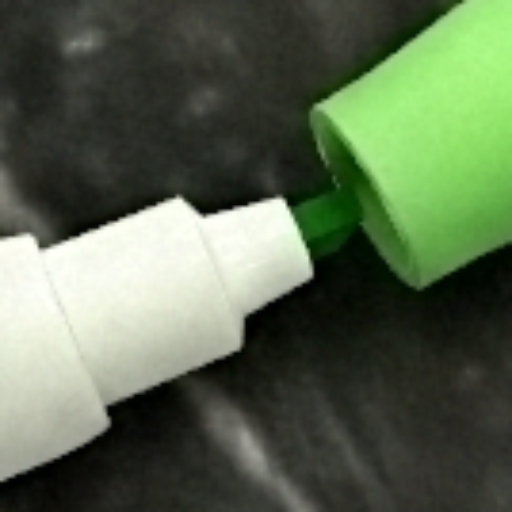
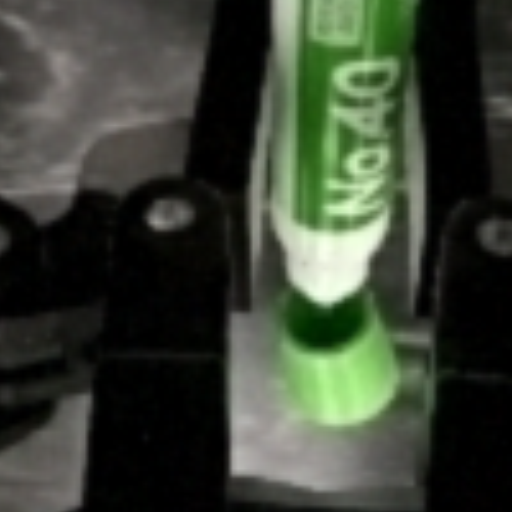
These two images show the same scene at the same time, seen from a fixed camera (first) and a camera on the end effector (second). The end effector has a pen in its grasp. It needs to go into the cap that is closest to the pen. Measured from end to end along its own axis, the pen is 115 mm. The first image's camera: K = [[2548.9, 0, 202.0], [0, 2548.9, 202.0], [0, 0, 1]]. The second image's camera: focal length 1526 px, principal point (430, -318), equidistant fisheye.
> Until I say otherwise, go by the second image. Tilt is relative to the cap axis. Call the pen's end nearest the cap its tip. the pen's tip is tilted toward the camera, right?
no

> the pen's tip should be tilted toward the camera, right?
yes

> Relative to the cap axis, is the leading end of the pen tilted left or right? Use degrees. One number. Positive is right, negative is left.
-8

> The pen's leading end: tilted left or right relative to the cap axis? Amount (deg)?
left, 8°

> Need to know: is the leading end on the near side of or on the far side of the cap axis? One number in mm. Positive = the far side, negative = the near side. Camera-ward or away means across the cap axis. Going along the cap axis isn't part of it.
1
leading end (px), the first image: (359, 206)
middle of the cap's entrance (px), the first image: (363, 199)
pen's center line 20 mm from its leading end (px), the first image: (108, 309)
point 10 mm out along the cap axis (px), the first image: (248, 268)
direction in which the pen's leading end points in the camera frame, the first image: [0.92, -0.38, 0.06]
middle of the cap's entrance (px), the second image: (324, 312)
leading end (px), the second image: (324, 308)
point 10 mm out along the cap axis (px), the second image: (316, 280)
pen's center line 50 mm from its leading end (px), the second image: (336, 119)
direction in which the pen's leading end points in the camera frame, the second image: [-0.09, 0.80, 0.60]
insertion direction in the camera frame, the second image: [0.07, 0.80, 0.60]
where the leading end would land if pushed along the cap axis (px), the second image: (324, 309)
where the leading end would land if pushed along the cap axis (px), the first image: (364, 203)
